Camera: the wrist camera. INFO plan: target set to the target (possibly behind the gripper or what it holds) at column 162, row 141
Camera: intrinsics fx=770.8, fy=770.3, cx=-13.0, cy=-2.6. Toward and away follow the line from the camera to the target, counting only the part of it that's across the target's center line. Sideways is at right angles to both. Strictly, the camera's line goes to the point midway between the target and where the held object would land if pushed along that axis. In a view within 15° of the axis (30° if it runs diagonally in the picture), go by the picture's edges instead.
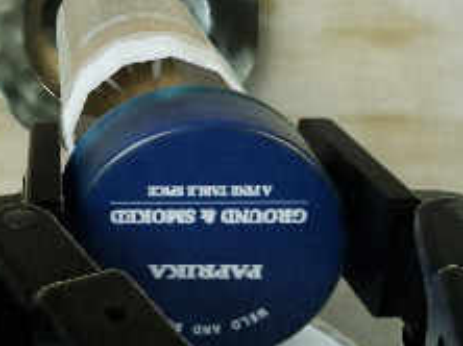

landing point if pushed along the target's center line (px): (162, 140)
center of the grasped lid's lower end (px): (187, 204)
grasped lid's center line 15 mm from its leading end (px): (204, 248)
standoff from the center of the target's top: 31 mm

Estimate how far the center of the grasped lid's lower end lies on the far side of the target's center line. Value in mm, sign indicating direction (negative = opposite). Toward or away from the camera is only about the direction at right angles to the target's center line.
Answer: 0
